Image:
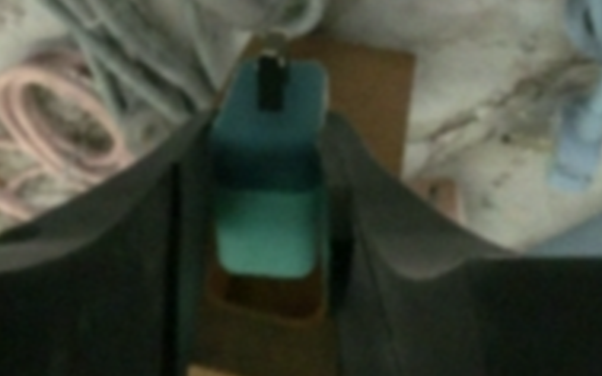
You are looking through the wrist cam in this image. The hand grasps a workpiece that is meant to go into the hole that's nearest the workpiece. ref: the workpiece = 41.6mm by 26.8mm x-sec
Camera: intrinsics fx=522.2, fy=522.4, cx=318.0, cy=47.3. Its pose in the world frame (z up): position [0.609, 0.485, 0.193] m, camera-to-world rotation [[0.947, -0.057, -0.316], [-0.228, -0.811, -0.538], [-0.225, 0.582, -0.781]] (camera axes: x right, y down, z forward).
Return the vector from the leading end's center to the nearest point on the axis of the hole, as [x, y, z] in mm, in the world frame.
[2.4, -0.7, 1.0]
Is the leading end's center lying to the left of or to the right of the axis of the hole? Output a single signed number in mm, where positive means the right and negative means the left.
-2
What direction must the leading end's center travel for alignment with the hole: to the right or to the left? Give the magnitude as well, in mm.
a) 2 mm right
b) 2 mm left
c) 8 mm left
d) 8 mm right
a
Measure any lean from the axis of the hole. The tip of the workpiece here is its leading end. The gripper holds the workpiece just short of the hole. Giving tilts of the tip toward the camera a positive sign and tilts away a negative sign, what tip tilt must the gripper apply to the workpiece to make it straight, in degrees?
-9°
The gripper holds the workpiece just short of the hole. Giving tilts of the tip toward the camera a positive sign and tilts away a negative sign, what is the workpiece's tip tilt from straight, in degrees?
+9°
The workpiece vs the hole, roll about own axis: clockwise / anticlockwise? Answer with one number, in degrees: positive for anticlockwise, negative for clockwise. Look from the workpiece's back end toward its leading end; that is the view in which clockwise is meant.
9
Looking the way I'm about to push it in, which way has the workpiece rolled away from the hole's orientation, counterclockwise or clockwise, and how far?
Counterclockwise, 9°.
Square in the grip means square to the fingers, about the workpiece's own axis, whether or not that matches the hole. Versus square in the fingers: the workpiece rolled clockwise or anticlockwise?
clockwise
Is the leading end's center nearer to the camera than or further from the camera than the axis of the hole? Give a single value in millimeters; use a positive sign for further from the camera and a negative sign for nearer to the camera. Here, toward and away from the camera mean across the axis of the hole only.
2
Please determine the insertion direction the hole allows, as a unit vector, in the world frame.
[-0.28, -0.96, 0.00]
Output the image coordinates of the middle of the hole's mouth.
(282, 235)
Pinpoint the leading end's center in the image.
(275, 221)
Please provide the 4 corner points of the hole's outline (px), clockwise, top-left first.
(256, 165), (348, 185), (316, 325), (202, 295)
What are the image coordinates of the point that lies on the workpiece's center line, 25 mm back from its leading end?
(274, 157)
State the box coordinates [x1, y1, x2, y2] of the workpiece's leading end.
[218, 173, 321, 282]
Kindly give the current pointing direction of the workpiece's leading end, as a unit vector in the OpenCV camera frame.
[-0.03, 0.88, 0.48]
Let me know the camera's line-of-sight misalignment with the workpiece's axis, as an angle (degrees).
43
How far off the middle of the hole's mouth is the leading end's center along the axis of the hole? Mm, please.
4 mm
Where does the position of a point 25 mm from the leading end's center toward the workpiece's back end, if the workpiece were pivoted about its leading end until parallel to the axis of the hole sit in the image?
(275, 167)
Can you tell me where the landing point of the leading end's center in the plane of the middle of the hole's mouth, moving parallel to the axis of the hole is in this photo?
(275, 230)
